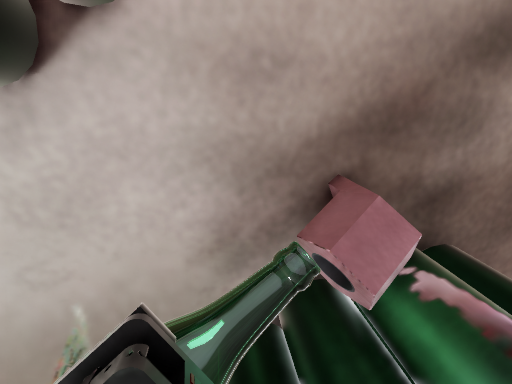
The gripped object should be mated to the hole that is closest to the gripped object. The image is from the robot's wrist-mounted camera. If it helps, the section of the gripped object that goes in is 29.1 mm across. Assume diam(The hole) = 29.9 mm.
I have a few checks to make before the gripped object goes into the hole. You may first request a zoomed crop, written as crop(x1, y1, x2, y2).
crop(180, 164, 400, 384)
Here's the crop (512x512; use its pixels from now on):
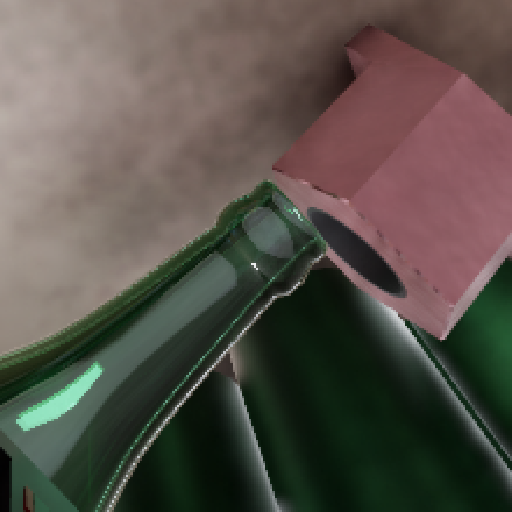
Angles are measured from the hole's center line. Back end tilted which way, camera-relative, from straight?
Away from the camera.
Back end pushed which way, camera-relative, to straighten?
Toward the camera.
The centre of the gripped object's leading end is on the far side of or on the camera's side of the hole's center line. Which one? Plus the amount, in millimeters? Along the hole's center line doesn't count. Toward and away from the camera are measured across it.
Unclear from this view: probably between 6.0 mm to the camera's side and 5.0 mm to the far side. A closer look or another angle would help.
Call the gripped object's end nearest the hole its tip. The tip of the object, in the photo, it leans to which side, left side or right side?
right
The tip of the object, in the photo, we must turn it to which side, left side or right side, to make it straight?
left
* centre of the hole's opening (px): [353, 251]
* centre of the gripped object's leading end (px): [297, 212]
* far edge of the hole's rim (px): [343, 259]
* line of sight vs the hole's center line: 76°
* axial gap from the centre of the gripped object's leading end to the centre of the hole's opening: 2.6 mm
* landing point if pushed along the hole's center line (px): [303, 205]
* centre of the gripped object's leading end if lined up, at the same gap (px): [347, 258]
